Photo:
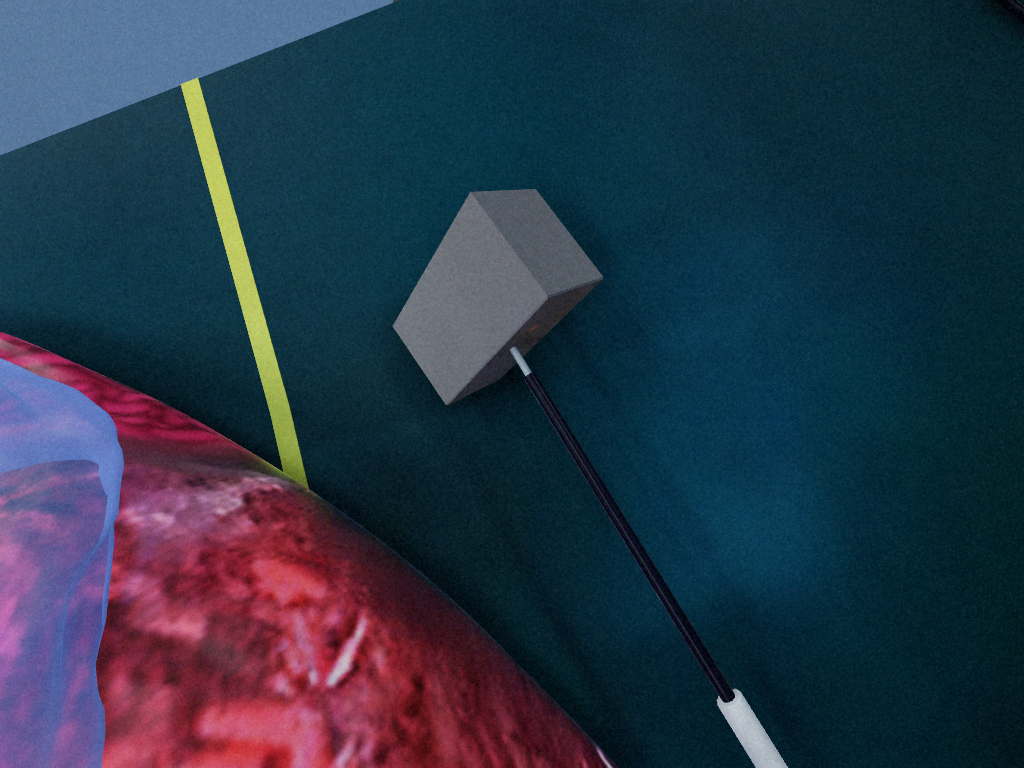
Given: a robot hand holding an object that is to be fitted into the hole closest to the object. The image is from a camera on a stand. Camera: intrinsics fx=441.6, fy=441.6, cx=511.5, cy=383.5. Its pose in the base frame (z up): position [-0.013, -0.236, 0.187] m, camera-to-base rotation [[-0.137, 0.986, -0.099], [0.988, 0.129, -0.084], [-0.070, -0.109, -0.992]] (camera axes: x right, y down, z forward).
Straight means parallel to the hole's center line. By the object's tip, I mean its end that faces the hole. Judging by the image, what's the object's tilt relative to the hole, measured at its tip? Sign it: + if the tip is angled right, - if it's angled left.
4°

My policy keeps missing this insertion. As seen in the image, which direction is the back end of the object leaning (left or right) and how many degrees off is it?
Left, 4 degrees

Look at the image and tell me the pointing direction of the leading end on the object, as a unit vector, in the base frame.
[-0.78, -0.63, 0.00]

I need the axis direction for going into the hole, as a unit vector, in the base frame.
[-0.73, -0.68, 0.00]

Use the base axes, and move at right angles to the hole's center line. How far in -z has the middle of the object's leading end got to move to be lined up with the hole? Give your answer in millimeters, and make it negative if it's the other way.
0.6
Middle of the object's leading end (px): (512, 348)
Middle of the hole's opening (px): (531, 329)
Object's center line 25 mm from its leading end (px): (554, 415)
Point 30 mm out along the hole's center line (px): (586, 405)
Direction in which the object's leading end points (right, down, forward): [-0.52, -0.85, 0.13]
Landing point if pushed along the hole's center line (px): (509, 344)
